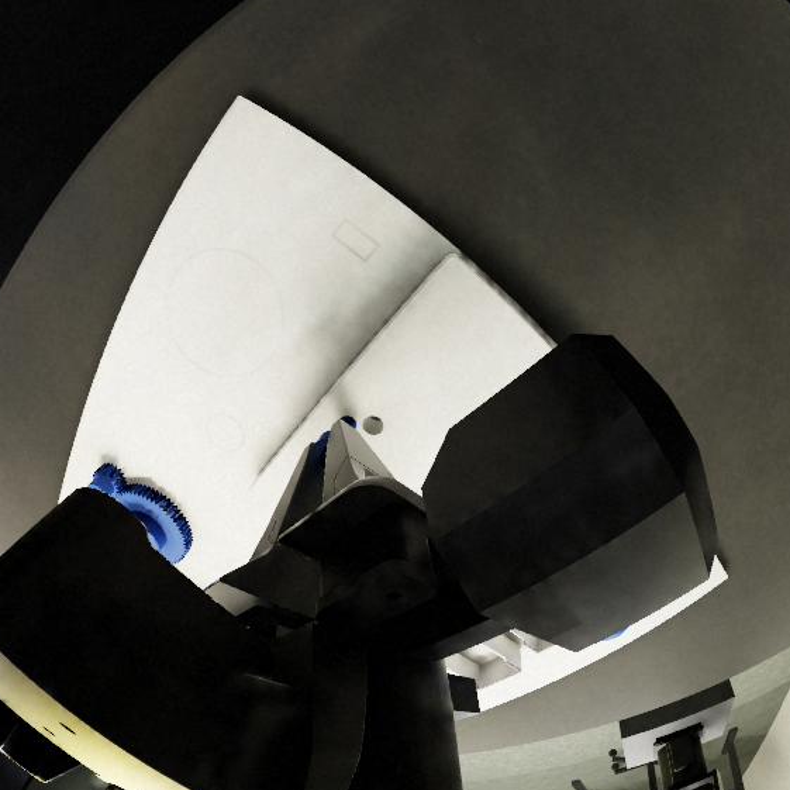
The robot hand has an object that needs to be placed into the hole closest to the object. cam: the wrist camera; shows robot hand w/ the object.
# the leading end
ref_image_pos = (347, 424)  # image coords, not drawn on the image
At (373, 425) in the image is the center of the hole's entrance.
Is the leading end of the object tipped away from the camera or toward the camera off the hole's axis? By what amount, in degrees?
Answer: Hard to tell from this view: probably between 7.0° toward and 30.0° away. I'd look again from closer, or from another side.
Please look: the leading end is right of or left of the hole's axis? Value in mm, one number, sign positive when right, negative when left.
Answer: -10.3
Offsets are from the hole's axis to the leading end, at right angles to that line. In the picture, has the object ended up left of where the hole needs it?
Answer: Yes
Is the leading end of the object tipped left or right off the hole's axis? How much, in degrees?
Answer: Hard to tell from this view: probably between 15.0° left and 22.0° right. I'd look again from closer, or from another side.
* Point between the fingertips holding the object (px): (331, 441)
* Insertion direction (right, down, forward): [0.22, -0.48, 0.85]
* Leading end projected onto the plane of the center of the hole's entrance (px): (348, 421)
